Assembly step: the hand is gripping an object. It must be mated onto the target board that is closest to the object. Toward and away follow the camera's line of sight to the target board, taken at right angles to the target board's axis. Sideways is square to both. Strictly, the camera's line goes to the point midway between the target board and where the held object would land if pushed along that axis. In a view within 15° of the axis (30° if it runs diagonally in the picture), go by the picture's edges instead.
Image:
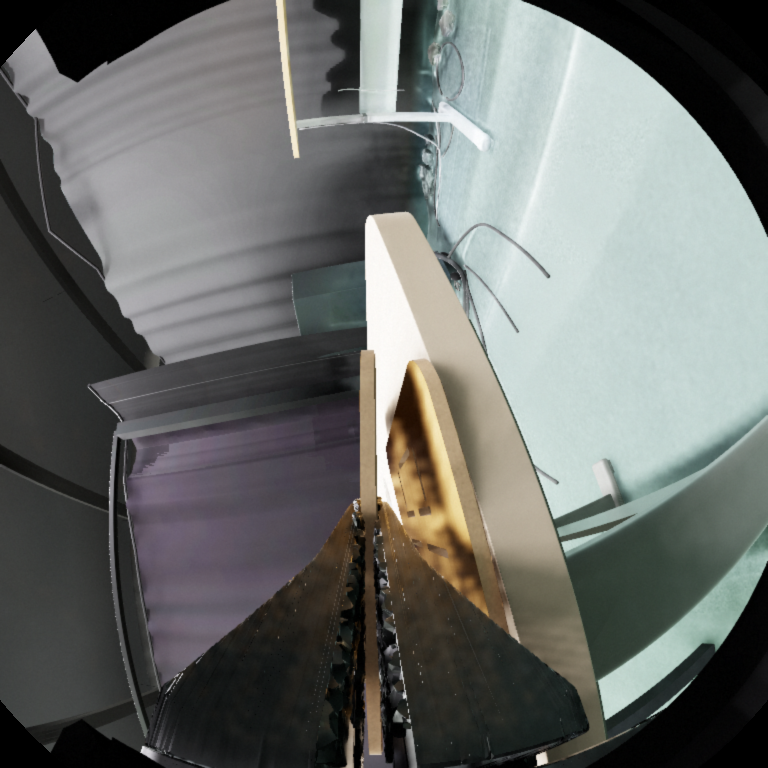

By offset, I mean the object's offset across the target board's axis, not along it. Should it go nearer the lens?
Yes
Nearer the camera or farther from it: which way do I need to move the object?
Nearer the camera.
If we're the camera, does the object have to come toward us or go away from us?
toward us
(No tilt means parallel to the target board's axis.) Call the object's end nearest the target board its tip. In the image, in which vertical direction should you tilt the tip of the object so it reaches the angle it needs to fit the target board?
Up
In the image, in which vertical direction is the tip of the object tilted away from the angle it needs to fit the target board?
Down
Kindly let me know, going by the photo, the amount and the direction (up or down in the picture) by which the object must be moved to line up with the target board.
Down, 20 mm
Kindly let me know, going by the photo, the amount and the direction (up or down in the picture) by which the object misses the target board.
Up, 20 mm
